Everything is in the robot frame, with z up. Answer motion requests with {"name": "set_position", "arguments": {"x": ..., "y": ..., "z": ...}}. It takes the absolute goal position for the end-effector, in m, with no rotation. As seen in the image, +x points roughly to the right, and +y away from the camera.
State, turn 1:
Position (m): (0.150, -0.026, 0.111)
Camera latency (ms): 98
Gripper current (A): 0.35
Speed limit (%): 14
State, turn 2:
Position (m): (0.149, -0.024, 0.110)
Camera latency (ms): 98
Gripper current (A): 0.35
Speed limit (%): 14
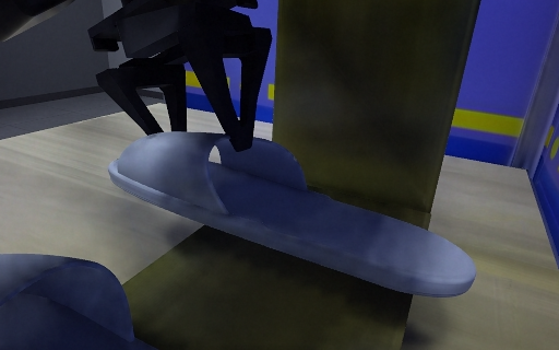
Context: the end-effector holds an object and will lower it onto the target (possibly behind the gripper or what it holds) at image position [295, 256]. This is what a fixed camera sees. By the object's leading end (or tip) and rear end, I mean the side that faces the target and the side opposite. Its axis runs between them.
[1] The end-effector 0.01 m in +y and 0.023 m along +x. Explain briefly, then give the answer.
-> Now at (0.149, -0.024, 0.110)
Move by (0.023, 0.010, 0.000)
x: 0.149 + 0.023 = 0.172
y: -0.024 + 0.010 = -0.014
z: 0.110 + 0.000 = 0.110
Answer: {"name": "set_position", "arguments": {"x": 0.172, "y": -0.014, "z": 0.110}}
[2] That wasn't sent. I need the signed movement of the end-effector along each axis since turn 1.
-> (-0.001, 0.002, -0.001)
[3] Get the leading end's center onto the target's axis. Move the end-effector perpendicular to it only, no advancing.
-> {"name": "set_position", "arguments": {"x": 0.172, "y": -0.042, "z": 0.110}}
